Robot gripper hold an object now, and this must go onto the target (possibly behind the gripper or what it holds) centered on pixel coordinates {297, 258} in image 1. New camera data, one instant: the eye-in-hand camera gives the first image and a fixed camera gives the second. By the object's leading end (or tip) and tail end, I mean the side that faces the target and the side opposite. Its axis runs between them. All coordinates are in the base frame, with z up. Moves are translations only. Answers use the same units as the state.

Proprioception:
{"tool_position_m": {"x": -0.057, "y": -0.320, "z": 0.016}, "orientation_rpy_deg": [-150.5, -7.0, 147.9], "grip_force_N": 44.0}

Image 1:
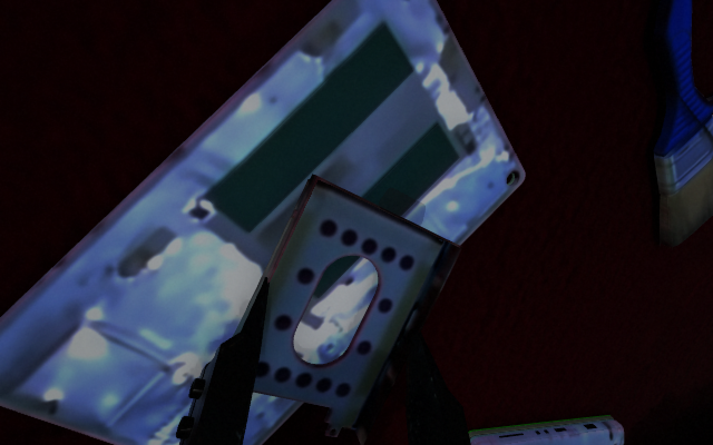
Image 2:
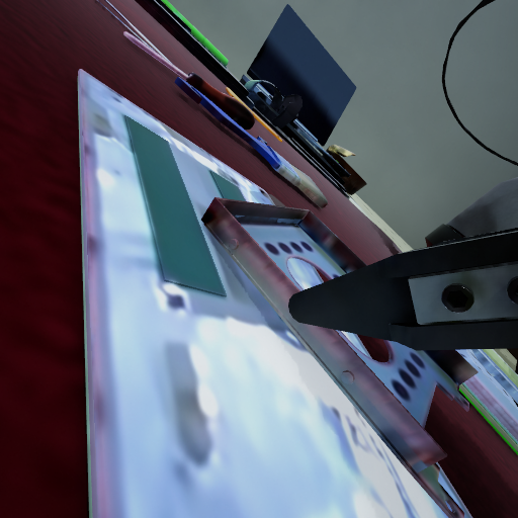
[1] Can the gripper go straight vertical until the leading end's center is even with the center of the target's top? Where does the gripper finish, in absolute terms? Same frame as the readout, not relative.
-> {"x": -0.057, "y": -0.320, "z": 0.005}
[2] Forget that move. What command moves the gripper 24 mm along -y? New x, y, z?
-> {"x": -0.057, "y": -0.344, "z": 0.016}
